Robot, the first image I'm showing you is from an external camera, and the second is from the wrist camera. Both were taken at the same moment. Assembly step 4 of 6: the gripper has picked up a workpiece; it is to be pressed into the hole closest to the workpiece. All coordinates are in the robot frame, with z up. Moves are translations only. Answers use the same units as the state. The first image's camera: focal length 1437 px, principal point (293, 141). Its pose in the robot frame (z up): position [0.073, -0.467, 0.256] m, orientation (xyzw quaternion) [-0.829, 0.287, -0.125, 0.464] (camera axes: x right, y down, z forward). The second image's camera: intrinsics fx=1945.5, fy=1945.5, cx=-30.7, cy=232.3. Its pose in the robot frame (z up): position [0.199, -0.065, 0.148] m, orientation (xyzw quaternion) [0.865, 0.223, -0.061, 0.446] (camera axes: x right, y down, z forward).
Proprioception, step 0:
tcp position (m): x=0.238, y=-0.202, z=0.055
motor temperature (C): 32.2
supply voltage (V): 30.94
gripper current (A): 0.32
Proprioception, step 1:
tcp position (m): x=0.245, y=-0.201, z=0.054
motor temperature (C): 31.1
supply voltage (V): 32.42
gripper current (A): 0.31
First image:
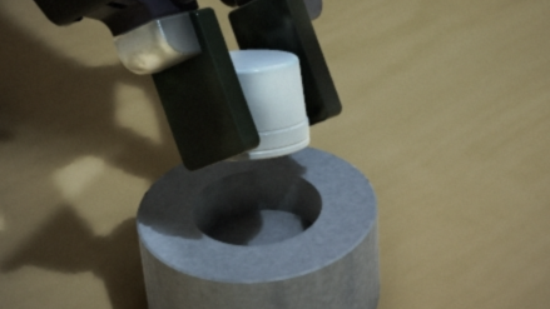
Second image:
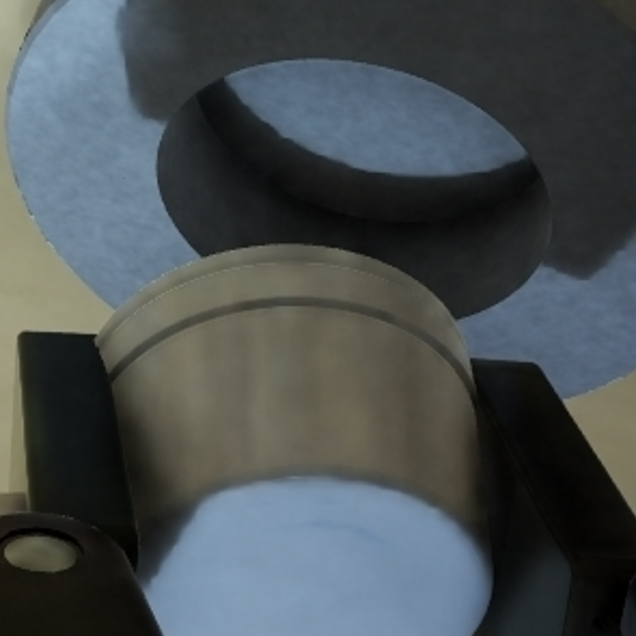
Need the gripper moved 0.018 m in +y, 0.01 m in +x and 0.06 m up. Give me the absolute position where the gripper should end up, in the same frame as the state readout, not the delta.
x=0.255, y=-0.183, z=0.114
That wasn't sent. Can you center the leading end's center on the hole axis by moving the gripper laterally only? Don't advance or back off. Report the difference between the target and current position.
x=0.002, y=0.001, z=0.000
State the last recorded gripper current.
0.31 A
